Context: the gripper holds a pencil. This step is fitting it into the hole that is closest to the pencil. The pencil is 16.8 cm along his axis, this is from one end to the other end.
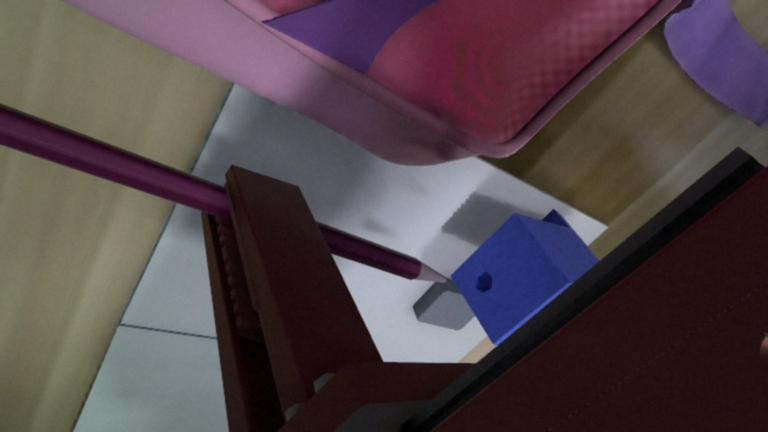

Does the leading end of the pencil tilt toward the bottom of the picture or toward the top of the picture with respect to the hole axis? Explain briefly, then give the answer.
Leading end at (451, 282)
50 mm back along its center line: (351, 247)
If it were straight, that would be at (356, 276)
The difference has a component of 29.4 px toward the top of the picture
At about 3.1 px/mm, that's 29.4 / 3.1 = 9.5 mm
Its rear end leans asin(9.5 / 50) = 11° that way, so its leading end points toward the bottom of the picture
Answer: Down

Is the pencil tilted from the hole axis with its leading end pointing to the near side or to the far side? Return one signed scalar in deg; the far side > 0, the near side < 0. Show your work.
If it were straight, the pencil would be seen about 37° from end-on
It's seen about 43° from end-on
Its rear end leans 43 - 37 = 6° to the far side, so its leading end points to the near side
Answer: -6
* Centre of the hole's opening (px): (483, 281)
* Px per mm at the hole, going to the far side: 2.0
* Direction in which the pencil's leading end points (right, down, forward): [0.75, 0.32, 0.58]
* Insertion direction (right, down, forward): [0.71, 0.14, 0.69]
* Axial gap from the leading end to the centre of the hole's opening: 22.0 mm
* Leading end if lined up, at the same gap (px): (451, 279)
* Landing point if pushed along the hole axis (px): (483, 284)
